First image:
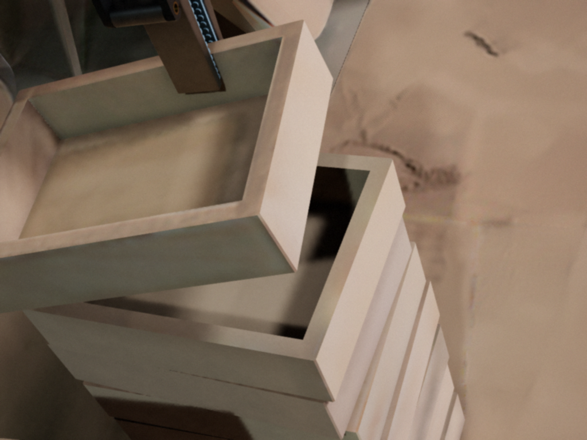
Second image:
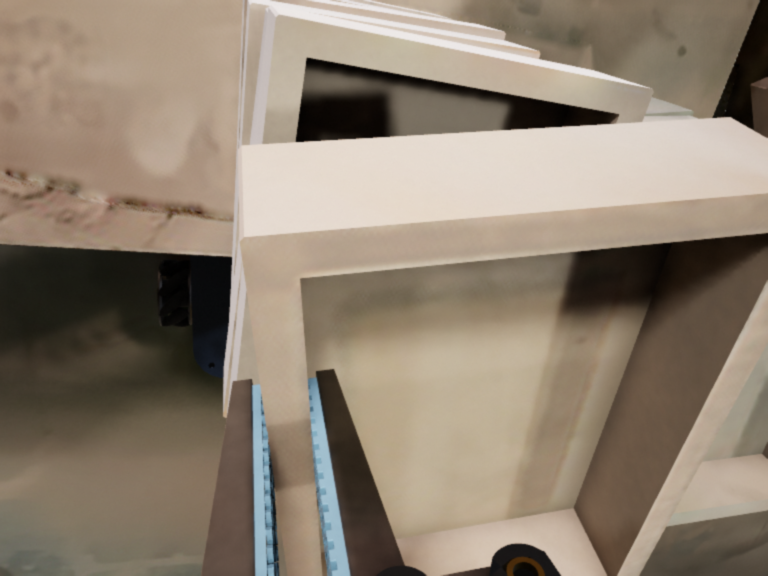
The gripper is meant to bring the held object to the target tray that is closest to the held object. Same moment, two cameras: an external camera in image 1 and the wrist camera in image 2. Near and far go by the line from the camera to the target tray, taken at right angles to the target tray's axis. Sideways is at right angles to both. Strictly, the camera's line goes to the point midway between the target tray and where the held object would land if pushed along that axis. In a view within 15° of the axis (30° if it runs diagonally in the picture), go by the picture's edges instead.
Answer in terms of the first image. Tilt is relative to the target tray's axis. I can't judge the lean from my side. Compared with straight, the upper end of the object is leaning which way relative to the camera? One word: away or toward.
away
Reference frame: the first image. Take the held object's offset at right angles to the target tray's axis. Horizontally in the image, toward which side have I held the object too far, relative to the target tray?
The left.
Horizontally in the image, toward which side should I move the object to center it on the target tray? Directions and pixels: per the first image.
The right.
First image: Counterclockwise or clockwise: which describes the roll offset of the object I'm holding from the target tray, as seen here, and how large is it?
Counterclockwise, 12°.
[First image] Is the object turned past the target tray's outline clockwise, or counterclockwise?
counterclockwise
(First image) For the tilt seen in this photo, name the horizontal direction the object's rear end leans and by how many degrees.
Left, 6°
